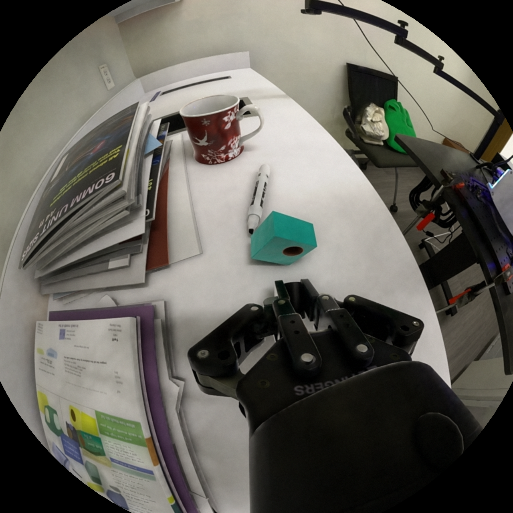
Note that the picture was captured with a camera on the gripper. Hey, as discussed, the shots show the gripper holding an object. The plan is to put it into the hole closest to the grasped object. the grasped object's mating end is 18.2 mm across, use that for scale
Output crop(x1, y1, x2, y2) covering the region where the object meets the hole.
crop(250, 220, 350, 320)
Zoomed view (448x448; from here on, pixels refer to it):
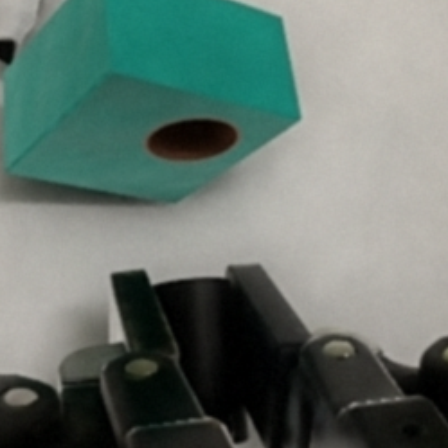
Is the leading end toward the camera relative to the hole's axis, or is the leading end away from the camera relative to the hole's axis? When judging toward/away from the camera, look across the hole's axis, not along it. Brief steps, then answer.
Leading end at [189, 282], hole at [192, 140]
Gap along the axis ≈ 28.7 mm
Pushed straight in, it lands at [177, 152]
Its miss has a component of 9.6 px away from the camera
Scale that way ≈ 2.14 px/mm
Offset = 9.6 / 2.14 = 4.5 mm
Answer: away
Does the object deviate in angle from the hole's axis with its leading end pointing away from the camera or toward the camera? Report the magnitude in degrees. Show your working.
Leading end at [189, 282]
20 mm back along its center line: [198, 384]
If it were straight, that would be at [198, 382]
The difference has a component of 3.6 px away from the camera
At about 0.98 px/mm, that's 3.6 / 0.98 = 3.7 mm
Its tail end leans asin(3.7 / 20) = 11° that way, so its leading end points toward the camera
Answer: toward, 11°
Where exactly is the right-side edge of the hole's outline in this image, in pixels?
[237, 135]
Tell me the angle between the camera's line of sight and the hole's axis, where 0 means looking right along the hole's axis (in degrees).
63°
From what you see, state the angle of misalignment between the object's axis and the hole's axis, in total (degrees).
11°
